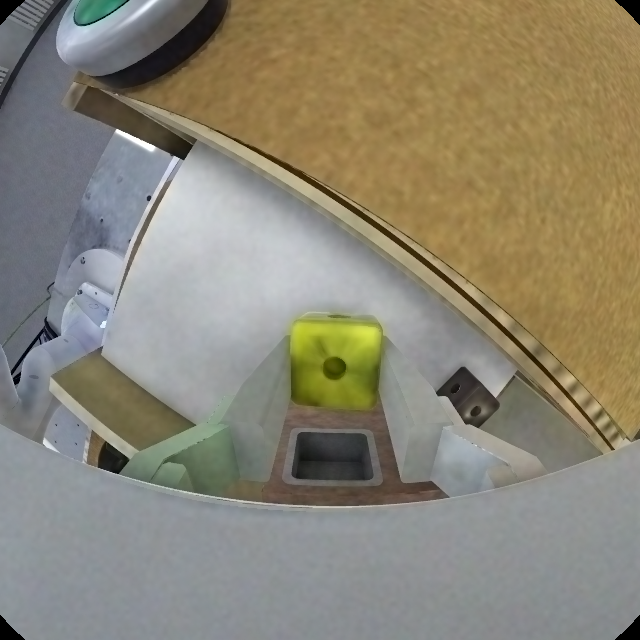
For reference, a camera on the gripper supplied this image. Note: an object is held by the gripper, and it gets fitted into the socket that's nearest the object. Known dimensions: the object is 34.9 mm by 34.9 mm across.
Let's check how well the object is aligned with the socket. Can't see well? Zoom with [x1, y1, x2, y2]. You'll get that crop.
[200, 250, 480, 530]
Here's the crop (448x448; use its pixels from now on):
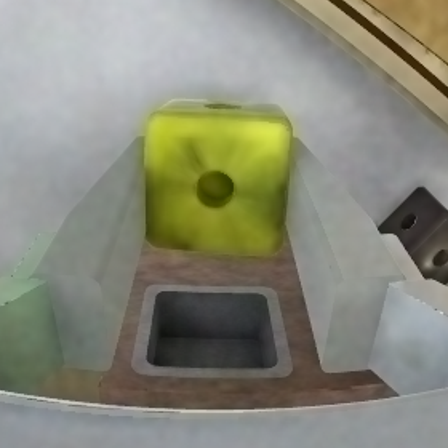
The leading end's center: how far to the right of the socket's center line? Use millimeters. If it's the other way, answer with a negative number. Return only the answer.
-0.3
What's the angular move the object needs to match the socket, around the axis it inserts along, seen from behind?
5 degrees counterclockwise
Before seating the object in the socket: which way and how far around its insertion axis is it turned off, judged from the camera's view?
clockwise 5°
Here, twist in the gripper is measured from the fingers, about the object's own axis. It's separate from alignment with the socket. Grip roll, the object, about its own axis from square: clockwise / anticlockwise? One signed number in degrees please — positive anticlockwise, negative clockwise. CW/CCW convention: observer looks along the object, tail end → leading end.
-4
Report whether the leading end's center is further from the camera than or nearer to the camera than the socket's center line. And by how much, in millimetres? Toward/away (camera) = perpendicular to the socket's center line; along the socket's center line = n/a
3.0 mm further
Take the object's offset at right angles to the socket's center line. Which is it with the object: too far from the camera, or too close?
Too far from the camera, 3.0 mm.
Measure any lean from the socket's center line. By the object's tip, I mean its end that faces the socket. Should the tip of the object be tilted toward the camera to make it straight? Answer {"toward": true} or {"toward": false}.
{"toward": false}
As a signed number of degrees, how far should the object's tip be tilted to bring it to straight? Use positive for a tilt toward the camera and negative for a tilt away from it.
-6°
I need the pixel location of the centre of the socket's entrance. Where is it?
(211, 326)
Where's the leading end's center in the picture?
(216, 231)
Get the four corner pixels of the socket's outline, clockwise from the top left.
(156, 290), (265, 293), (279, 368), (144, 365)
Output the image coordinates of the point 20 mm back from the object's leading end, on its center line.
(220, 162)
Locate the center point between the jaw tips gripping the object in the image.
(217, 167)
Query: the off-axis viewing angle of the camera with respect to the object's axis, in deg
68
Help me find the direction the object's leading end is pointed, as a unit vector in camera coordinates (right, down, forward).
[-0.04, 0.99, 0.14]
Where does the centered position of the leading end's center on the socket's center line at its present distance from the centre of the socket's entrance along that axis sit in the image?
(217, 237)
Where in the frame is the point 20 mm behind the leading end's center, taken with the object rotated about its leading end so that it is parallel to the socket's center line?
(219, 164)
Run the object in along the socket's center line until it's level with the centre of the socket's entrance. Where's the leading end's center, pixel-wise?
(211, 320)
